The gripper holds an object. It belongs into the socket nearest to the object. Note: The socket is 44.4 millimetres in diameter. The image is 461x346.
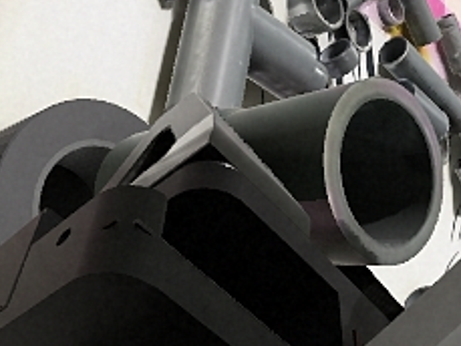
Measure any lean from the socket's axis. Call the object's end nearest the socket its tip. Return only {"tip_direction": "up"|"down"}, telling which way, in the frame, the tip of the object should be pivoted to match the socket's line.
{"tip_direction": "down"}
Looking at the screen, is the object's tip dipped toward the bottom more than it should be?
No
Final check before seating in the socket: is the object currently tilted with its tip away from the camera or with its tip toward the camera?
It is tilted with its tip 7° away from the camera.
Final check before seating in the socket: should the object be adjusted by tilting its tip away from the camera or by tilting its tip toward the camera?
It should be adjusted by tilting its tip 7° toward the camera.
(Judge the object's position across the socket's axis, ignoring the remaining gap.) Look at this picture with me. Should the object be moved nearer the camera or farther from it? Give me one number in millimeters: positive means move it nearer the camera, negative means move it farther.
+2.9 mm
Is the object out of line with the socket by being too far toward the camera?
No
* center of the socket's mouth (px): (100,212)
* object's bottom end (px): (153,196)
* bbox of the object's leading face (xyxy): [93, 132, 207, 261]
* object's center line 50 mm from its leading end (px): (261,184)
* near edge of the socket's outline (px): (39,223)
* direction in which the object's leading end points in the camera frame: [-0.44, 0.05, 0.90]
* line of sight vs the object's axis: 30 deg
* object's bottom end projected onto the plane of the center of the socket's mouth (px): (106,205)
